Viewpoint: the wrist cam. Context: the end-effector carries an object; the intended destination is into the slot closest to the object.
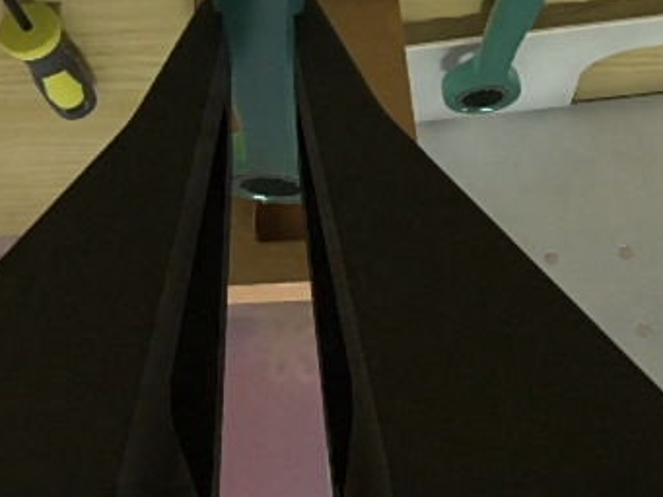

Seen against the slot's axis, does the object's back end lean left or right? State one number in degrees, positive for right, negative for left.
0

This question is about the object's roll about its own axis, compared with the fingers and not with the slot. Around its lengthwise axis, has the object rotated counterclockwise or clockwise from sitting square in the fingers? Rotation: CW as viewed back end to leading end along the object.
Clockwise

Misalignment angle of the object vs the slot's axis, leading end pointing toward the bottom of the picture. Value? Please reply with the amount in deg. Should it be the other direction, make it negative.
0

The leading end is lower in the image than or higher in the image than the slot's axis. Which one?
Higher

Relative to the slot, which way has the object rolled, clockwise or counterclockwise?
Clockwise

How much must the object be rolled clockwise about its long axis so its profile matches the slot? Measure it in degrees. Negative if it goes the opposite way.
-8

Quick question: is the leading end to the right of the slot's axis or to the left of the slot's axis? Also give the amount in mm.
Left, 9.8 mm

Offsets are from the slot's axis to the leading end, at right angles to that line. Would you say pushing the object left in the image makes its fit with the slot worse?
Yes
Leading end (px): (274, 185)
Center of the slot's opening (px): (315, 212)
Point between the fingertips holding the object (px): (259, 25)
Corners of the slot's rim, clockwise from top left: (252, 188), (375, 182), (381, 237), (253, 243)
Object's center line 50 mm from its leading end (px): (267, 104)
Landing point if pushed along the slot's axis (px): (274, 197)
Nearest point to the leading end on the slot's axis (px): (316, 201)
